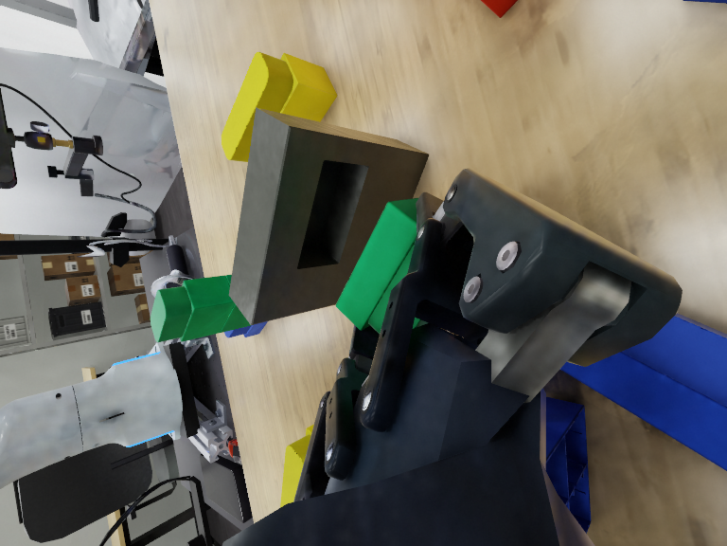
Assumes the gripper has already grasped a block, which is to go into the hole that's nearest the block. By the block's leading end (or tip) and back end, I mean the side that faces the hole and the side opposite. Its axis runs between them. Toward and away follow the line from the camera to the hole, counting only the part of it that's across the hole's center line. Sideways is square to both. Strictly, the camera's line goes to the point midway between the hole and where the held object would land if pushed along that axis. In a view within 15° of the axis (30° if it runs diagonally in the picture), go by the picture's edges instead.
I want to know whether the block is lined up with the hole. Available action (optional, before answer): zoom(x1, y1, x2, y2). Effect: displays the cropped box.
zoom(270, 110, 500, 340)
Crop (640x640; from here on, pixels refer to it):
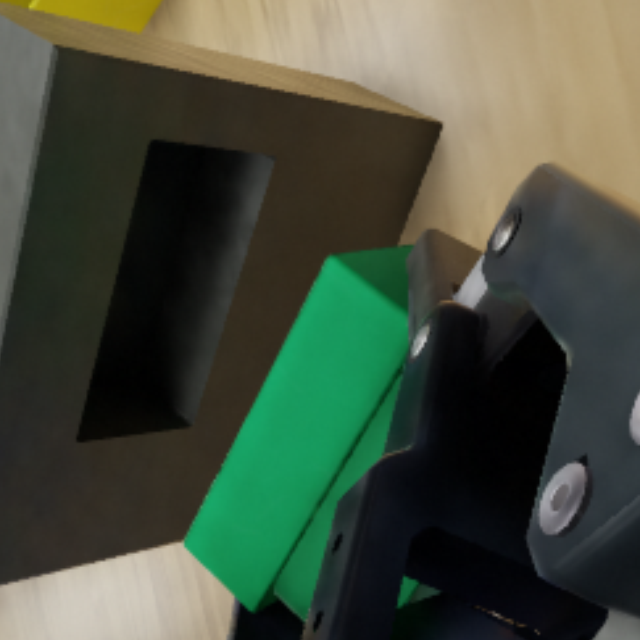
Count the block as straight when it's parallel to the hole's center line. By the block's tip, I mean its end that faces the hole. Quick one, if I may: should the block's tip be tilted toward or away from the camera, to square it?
Away
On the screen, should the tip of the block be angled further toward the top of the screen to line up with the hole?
No
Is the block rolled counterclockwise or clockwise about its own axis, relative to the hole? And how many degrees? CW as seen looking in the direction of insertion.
0°
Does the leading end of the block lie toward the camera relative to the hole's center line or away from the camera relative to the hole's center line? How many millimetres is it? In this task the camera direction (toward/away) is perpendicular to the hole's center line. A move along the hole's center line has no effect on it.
Toward, 1 mm
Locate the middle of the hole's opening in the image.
(174, 302)
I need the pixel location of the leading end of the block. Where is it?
(299, 398)
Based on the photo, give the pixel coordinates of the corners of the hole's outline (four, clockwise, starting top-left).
(150, 138), (276, 155), (192, 427), (75, 443)
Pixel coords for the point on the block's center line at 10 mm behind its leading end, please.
(340, 432)
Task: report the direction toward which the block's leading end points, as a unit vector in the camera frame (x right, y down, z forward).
[-0.69, -0.62, 0.36]
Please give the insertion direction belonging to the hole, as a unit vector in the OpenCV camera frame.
[-0.64, -0.53, 0.56]
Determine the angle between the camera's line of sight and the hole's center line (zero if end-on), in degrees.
46°
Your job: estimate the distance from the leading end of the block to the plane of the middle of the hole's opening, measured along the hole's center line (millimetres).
39 mm
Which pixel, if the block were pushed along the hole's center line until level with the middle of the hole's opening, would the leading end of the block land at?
(171, 301)
